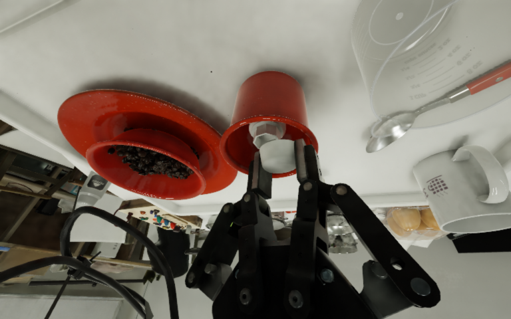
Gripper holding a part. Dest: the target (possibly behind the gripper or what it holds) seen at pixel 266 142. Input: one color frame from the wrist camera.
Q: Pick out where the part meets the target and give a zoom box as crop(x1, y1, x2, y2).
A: crop(250, 80, 350, 180)
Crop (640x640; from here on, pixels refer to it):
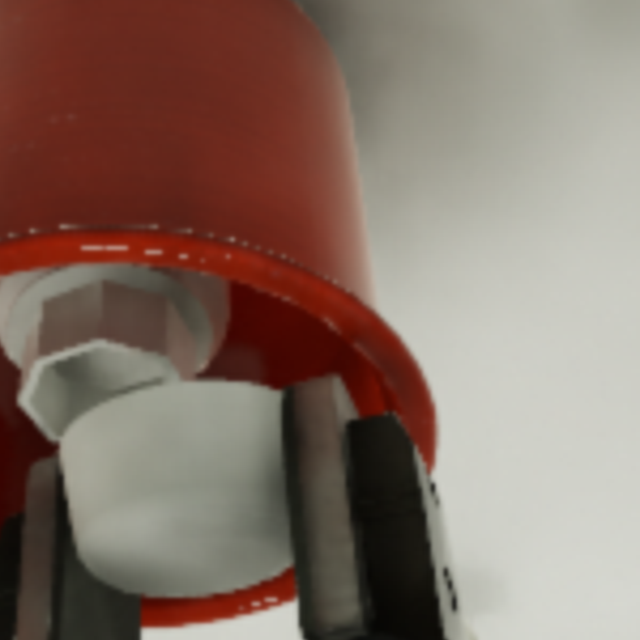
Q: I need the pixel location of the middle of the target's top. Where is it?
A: (107,400)
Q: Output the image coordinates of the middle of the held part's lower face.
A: (183,442)
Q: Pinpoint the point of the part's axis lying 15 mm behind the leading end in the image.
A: (196,550)
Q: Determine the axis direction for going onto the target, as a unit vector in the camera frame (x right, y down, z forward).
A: [0.07, -0.81, 0.58]
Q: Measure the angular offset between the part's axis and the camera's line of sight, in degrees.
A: 64 degrees
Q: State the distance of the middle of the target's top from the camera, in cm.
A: 18.4 cm
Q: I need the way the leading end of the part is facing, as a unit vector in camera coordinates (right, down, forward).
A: [-0.06, -0.91, 0.40]
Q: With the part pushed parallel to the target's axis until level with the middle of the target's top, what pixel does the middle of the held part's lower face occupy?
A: (183,325)
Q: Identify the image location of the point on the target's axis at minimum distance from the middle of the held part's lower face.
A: (101,513)
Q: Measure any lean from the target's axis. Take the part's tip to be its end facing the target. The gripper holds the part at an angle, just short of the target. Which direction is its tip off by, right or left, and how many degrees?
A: Left, 7 degrees
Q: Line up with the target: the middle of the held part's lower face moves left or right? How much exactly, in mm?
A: Left, 10.7 mm
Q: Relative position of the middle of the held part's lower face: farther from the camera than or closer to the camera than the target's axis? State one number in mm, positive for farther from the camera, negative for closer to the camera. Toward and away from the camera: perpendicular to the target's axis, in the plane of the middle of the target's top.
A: -16.2
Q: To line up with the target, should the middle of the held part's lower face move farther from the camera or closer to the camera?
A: Farther
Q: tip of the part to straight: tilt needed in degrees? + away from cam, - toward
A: +12°
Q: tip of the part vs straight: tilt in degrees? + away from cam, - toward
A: -12°
